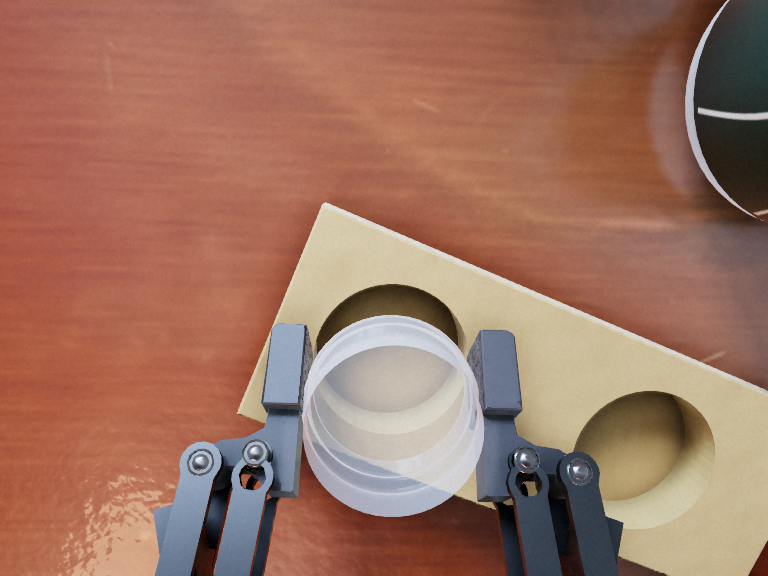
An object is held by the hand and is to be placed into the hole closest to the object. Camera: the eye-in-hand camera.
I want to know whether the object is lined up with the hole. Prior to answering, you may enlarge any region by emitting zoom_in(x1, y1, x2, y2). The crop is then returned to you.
zoom_in(220, 260, 500, 540)
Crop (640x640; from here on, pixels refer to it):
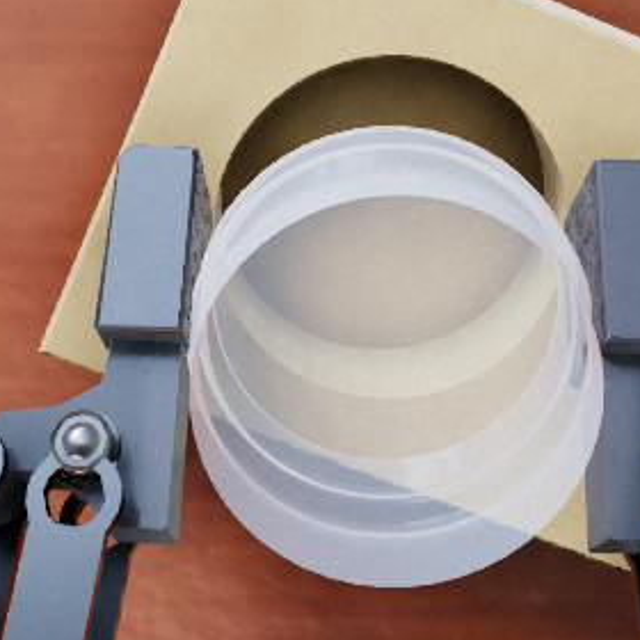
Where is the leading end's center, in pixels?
[386, 296]
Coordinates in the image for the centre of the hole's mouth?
[391, 230]
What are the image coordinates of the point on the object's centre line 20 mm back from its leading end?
[395, 375]
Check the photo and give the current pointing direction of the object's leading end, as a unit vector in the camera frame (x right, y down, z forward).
[-0.03, -0.17, 0.99]
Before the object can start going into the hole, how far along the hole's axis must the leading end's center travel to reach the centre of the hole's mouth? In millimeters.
11.6 mm
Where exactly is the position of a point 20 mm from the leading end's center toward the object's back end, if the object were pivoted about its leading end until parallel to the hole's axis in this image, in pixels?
[402, 374]
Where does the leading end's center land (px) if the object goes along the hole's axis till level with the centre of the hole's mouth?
[379, 261]
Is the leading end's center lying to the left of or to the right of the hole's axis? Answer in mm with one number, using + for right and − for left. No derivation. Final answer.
-2.0
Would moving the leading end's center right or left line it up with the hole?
right
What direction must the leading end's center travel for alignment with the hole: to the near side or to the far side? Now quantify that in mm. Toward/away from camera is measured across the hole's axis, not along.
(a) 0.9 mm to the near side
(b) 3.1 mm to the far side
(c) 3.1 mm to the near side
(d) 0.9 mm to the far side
c
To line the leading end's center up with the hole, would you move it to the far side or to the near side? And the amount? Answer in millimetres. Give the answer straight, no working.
near side, 3.1 mm
